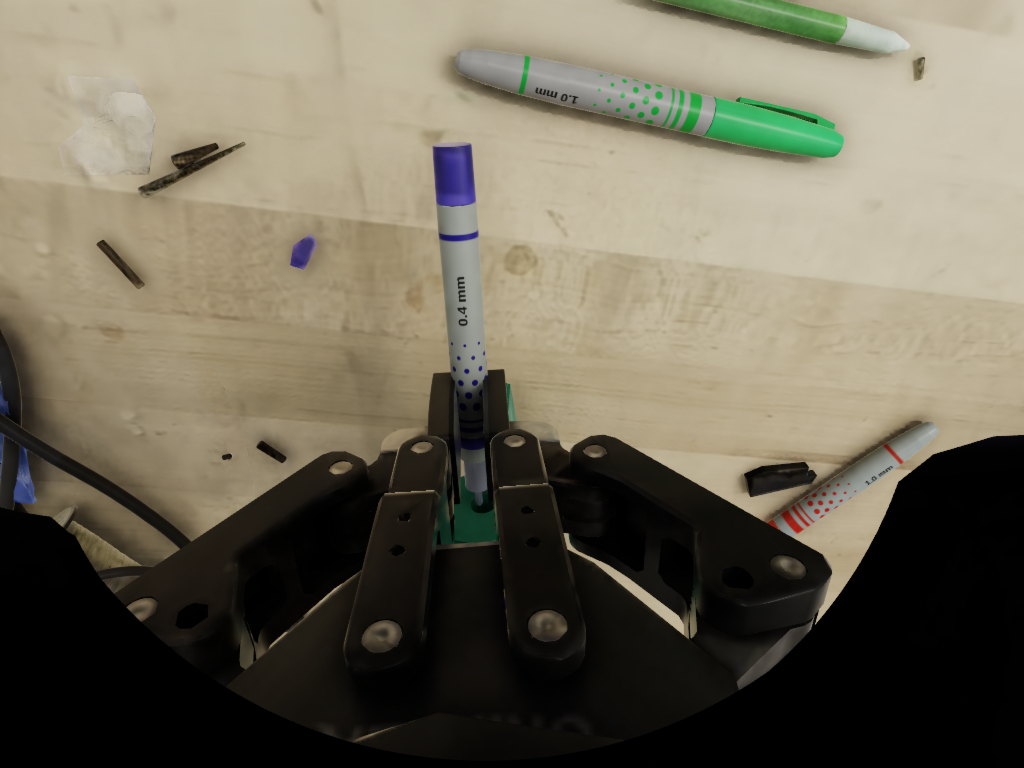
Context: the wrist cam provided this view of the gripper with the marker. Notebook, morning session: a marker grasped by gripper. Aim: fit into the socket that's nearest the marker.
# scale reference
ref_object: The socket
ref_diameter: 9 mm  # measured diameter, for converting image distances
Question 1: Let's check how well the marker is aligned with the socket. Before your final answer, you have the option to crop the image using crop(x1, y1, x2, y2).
crop(440, 410, 540, 510)
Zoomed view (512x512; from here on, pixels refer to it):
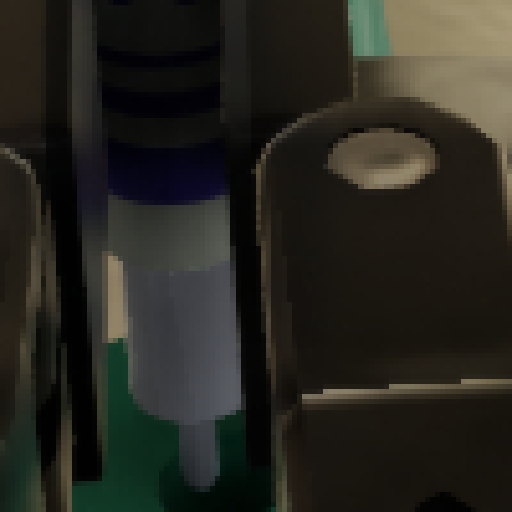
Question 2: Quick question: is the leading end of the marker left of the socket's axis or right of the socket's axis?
left
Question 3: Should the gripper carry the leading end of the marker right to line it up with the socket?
yes
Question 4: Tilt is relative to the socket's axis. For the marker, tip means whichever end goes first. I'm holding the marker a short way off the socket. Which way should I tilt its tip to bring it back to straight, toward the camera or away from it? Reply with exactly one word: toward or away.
away
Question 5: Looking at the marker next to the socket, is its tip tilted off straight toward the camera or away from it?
Its tip is tilted off toward the camera.
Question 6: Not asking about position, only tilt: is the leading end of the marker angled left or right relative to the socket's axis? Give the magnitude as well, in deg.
left, 7 degrees
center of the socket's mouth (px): (224, 479)
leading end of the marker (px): (201, 485)
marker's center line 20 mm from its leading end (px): (182, 230)
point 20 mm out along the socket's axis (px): (170, 242)
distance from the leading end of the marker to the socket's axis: 2 mm
